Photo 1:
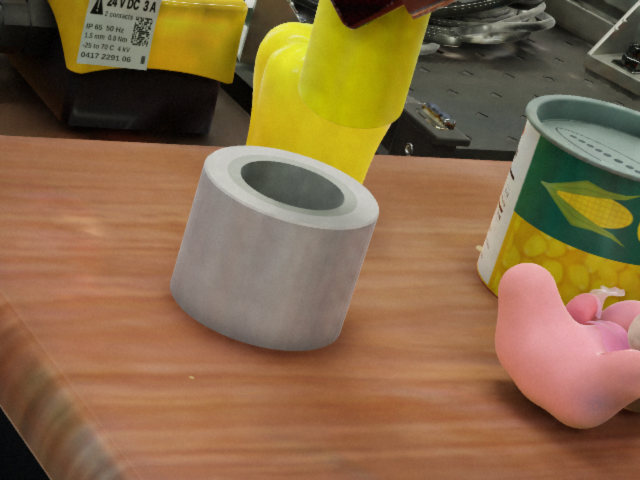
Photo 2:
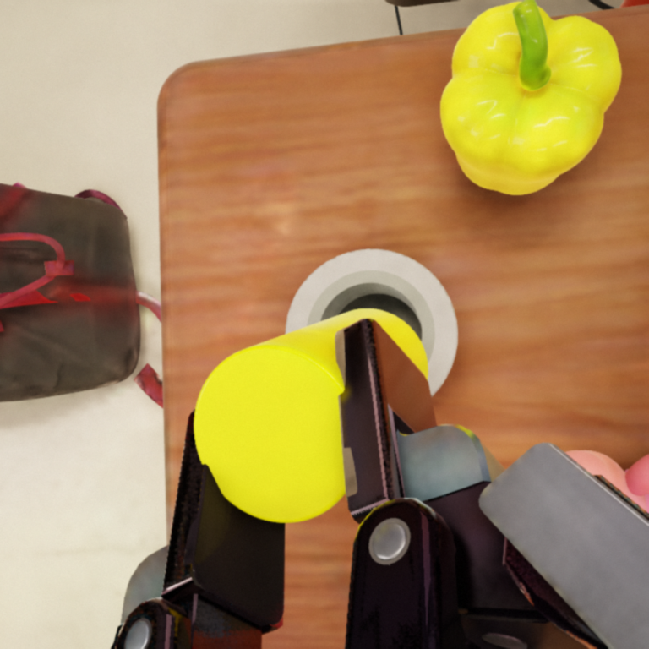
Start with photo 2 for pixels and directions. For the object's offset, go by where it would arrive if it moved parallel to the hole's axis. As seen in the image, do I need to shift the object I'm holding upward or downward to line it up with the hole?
upward
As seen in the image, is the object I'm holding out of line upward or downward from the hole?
downward
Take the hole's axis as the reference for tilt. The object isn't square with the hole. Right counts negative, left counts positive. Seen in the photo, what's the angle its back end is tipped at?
10.3°
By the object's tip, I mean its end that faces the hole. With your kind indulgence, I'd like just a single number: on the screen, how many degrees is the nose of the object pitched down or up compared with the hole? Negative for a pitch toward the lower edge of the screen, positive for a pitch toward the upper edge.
+11.5°
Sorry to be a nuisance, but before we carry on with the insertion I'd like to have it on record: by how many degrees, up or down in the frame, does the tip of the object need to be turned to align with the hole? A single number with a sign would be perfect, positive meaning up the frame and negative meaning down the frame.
-11.5°
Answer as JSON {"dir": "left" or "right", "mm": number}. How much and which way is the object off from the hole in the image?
{"dir": "right", "mm": 2.8}
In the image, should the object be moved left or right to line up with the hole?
Left
